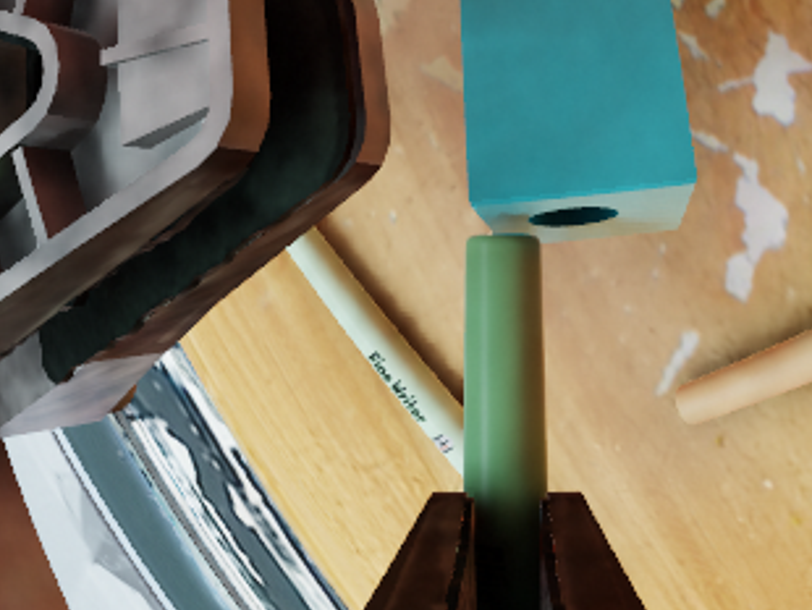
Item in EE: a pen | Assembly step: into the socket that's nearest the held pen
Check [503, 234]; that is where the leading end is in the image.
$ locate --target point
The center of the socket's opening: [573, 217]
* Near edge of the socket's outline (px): [574, 207]
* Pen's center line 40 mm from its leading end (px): [506, 544]
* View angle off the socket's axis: 78°
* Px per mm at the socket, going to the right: 7.9
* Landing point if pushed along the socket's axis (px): [502, 218]
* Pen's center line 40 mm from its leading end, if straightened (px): [525, 556]

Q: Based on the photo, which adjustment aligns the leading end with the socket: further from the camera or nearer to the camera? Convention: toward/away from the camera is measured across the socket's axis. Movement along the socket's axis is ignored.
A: Further

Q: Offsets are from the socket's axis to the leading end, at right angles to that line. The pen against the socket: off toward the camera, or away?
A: toward the camera

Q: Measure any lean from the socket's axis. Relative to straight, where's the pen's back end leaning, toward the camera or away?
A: It's leaning away from the camera.

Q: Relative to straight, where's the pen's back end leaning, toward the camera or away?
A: It's leaning away from the camera.

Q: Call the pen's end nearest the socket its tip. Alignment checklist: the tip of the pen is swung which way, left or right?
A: right

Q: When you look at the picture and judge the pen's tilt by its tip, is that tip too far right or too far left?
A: The tip is too far right.
